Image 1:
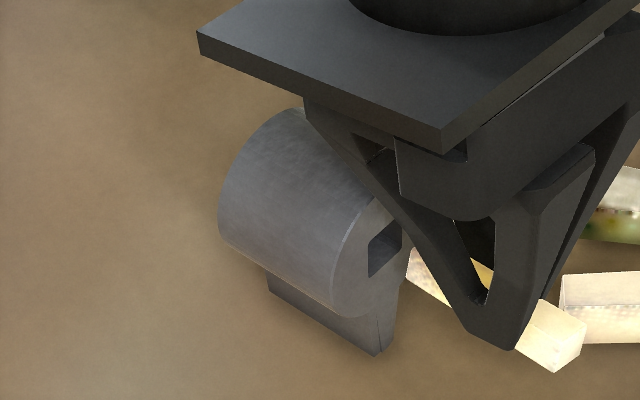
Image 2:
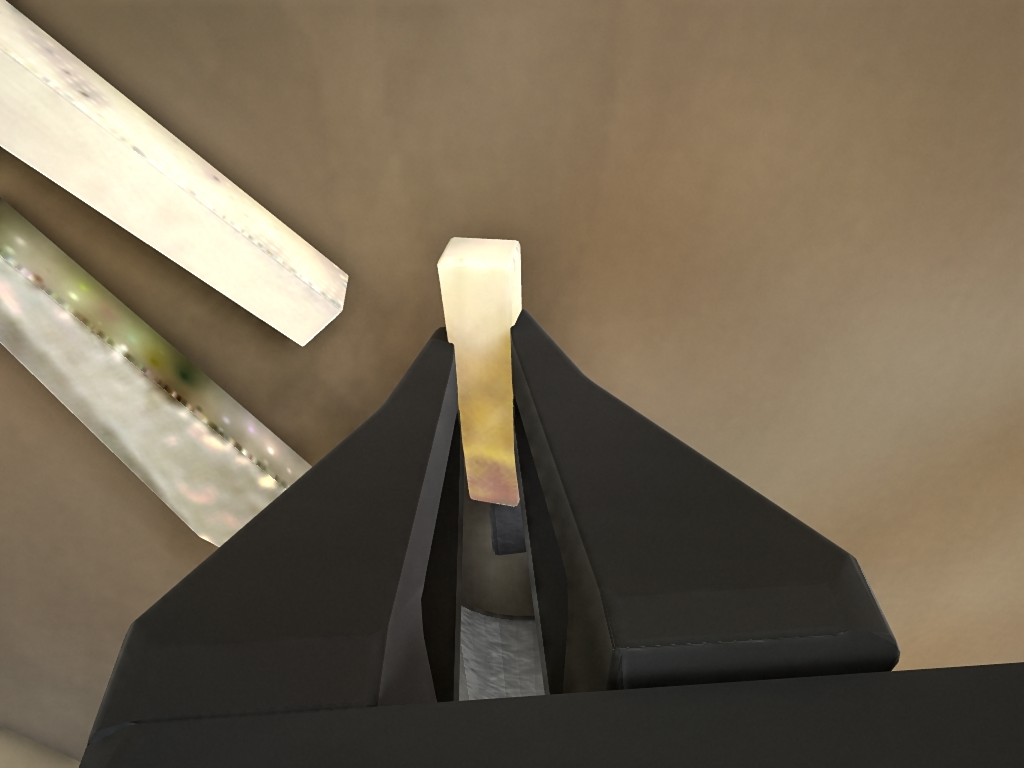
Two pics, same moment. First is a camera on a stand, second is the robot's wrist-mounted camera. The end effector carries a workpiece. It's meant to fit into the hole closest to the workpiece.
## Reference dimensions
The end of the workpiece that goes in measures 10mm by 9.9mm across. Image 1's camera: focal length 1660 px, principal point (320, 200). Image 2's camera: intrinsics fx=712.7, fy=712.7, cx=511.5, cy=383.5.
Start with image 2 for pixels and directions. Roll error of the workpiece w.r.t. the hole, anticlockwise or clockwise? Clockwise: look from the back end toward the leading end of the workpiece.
clockwise
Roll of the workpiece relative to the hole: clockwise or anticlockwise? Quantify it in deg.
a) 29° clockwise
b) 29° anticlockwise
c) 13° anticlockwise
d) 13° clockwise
d
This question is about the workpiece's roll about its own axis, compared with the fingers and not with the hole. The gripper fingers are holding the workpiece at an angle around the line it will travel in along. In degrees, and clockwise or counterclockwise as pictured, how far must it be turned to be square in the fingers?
11 degrees, counterclockwise
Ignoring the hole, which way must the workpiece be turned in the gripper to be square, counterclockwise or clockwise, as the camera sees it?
It must be turned counterclockwise in the gripper.
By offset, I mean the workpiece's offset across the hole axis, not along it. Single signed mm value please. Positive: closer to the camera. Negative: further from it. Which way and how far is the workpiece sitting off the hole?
-3
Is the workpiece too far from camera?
Yes
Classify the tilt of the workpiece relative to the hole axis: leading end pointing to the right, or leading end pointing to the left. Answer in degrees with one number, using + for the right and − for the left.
0
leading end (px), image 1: (417, 256)
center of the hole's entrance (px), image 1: (385, 246)
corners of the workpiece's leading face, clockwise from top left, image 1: (410, 247), (431, 234), (424, 265), (403, 278)
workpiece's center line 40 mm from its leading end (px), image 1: (547, 335)
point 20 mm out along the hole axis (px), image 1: (448, 283)
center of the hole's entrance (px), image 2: (526, 524)
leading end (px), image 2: (498, 489)
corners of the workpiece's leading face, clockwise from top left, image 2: (480, 470), (525, 473), (518, 509), (470, 506)
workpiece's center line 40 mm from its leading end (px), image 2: (484, 291)
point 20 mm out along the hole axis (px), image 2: (522, 440)
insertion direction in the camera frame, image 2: [0.05, 0.82, 0.56]
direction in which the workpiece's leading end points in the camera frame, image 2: [0.04, 0.84, 0.55]
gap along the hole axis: 7 mm
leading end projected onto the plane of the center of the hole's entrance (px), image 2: (501, 515)
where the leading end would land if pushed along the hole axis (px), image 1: (396, 244)
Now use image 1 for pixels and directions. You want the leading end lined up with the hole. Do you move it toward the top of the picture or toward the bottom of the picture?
down
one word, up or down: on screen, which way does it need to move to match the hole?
down
